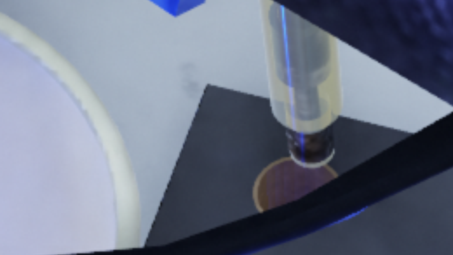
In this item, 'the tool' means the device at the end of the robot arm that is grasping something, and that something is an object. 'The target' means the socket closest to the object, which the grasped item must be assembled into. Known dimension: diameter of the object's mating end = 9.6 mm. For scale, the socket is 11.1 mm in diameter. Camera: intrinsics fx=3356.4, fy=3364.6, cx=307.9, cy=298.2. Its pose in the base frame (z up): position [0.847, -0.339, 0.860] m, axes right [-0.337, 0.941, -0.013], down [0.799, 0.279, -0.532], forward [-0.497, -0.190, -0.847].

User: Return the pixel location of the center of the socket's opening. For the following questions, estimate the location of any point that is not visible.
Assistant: (298, 192)
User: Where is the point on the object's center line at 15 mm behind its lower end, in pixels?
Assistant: (305, 84)
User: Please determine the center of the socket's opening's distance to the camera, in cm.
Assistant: 45.6 cm
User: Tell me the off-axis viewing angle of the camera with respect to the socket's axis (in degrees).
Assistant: 34
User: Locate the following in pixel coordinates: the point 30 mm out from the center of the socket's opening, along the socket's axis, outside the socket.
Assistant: (294, 61)
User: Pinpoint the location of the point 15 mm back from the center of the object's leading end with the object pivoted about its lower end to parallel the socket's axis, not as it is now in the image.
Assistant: (311, 85)
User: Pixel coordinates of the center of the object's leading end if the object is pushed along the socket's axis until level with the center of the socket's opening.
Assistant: (312, 158)
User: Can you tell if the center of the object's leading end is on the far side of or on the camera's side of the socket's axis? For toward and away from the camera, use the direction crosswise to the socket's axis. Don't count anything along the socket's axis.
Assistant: Far side
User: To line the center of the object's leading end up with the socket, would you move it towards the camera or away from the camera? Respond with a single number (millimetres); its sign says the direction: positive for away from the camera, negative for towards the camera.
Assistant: -6
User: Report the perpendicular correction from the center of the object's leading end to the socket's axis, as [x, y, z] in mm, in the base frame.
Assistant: [6.0, 0.1, 0.0]
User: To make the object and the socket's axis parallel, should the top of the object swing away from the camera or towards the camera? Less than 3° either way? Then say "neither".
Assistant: neither
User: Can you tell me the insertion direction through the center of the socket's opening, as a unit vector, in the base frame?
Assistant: [0.00, 0.00, -1.00]
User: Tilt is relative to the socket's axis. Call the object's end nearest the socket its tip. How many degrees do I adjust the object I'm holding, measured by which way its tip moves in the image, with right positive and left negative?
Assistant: -3°
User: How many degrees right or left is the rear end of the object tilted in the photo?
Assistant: 3° left.
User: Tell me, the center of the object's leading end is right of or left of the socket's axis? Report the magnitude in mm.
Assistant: 2 mm right
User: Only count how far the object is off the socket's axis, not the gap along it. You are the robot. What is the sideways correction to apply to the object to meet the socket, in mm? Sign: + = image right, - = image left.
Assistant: -2 mm
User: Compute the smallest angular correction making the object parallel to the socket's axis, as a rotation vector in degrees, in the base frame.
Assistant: [-3, -1, 0]
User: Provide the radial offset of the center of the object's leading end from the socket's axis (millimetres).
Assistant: 6
